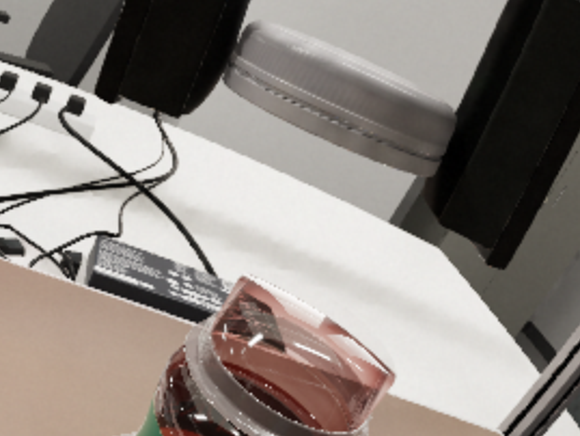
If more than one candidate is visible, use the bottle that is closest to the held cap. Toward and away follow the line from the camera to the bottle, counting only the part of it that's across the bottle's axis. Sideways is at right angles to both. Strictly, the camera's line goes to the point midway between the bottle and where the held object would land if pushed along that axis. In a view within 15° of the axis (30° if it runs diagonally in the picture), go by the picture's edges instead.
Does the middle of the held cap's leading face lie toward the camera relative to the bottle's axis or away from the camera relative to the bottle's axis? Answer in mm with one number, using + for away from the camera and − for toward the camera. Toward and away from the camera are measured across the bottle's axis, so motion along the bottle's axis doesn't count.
1

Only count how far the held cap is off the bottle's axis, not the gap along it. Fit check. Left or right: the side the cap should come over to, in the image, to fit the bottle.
Right

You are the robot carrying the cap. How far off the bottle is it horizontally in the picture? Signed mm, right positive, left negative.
-17 mm

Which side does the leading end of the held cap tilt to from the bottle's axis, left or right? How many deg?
right, 5 deg

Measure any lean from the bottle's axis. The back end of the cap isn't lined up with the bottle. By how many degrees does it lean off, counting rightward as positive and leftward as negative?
-5°
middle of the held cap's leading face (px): (329, 122)
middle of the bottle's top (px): (319, 326)
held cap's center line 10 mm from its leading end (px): (352, 70)
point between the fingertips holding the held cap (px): (304, 179)

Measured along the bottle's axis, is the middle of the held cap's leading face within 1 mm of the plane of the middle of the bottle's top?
no
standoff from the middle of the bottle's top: 34 mm
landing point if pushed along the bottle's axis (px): (242, 276)
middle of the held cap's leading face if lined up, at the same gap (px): (415, 175)
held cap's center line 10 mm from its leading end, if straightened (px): (357, 73)
